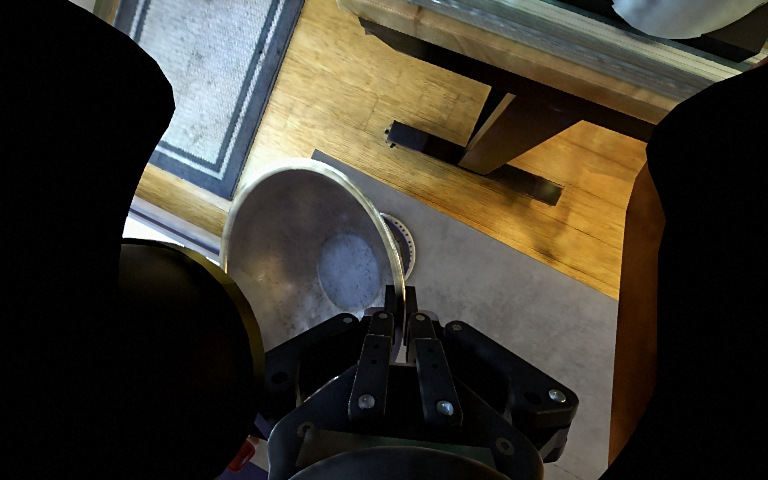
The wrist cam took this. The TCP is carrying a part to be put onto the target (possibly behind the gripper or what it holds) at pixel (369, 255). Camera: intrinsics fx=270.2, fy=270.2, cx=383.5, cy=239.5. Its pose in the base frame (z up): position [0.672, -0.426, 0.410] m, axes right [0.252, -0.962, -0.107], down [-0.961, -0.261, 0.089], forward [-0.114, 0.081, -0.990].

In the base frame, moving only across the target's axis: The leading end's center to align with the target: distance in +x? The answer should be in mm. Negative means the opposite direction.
13
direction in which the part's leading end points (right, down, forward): [0.49, -0.08, 0.87]
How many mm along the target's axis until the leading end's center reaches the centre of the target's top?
Hard to tell when looking along the axis: roughly 14 to 46 mm. A side view would settle it.
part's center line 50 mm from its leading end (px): (312, 278)
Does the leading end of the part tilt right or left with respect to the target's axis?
right
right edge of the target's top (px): (410, 256)
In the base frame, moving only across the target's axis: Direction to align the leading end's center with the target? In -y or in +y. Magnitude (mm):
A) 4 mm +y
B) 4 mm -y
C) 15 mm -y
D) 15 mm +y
C
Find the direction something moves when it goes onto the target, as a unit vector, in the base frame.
[0.00, 0.00, -1.00]
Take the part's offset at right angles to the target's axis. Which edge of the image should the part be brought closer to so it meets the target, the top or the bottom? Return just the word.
top
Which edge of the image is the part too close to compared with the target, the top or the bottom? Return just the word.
bottom
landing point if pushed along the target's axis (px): (354, 263)
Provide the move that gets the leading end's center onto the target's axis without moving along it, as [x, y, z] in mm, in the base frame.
[13.4, -14.9, 0.0]
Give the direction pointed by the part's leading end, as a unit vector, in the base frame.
[0.10, -0.38, -0.92]
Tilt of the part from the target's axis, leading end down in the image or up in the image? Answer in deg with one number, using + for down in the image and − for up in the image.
0
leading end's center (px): (346, 269)
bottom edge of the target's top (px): (369, 296)
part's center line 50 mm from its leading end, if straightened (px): (332, 280)
